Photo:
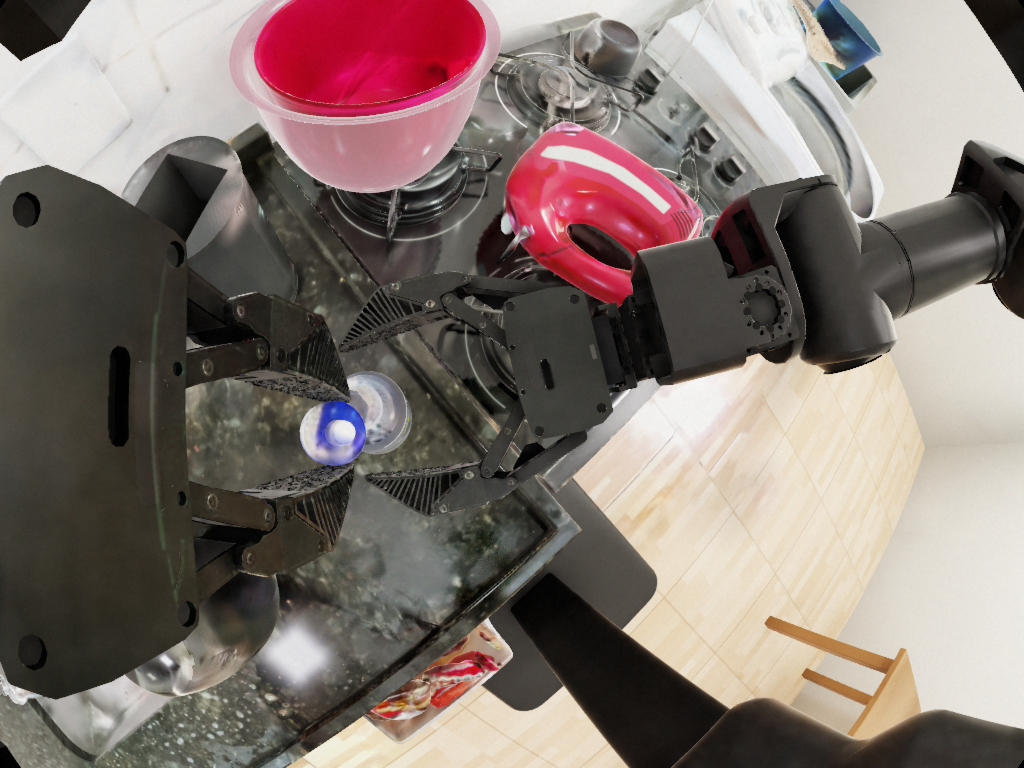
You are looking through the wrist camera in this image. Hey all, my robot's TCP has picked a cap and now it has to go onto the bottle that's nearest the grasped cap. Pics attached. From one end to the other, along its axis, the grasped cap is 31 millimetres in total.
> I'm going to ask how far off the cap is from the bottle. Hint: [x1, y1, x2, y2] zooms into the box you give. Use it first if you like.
[270, 360, 410, 500]
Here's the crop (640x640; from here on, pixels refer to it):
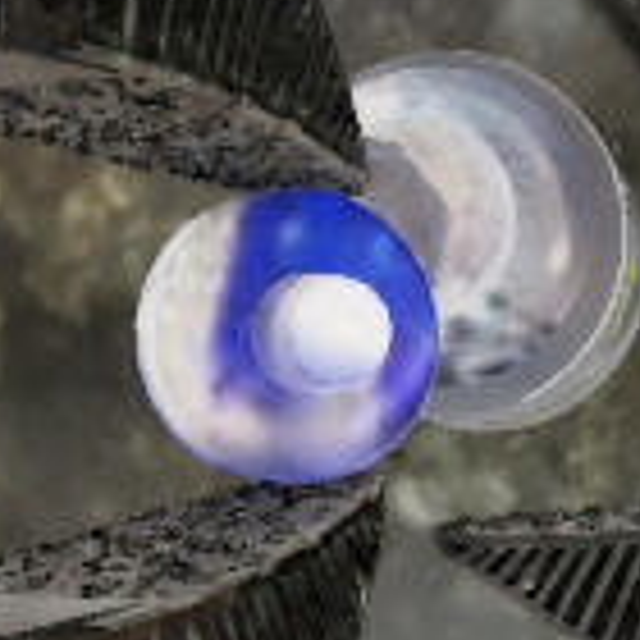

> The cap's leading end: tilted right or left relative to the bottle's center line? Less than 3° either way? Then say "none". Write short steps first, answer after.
Leading end at (271, 336)
30 mm back along its center line: (338, 331)
If it were straight, that would be at (219, 334)
The difference has a component of 115.0 px right
At about 10.52 px/mm, that's 115.0 / 10.52 = 10.9 mm
Its tail end leans asin(10.9 / 30) = 21° that way, so its leading end points left
=> left

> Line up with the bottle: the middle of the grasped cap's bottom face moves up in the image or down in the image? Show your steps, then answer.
Leading end at (271, 336), bottle at (344, 233)
Gap along the axis ≈ 21.3 mm
Pushed straight on, it lands at (300, 338)
Its miss has a component of 106.4 px down in the image
Scale that way ≈ 8.6 px/mm
Offset = 106.4 / 8.6 = 12.4 mm
=> up

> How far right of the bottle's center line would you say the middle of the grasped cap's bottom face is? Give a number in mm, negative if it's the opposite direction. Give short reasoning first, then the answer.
Leading end at (271, 336), bottle at (344, 233)
Gap along the axis ≈ 21.3 mm
Pushed straight on, it lands at (300, 338)
Its miss has a component of 41.8 px left
Scale that way ≈ 8.32 px/mm
Offset = 41.8 / 8.32 = 5.0 mm
=> -5.0
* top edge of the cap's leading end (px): (274, 195)
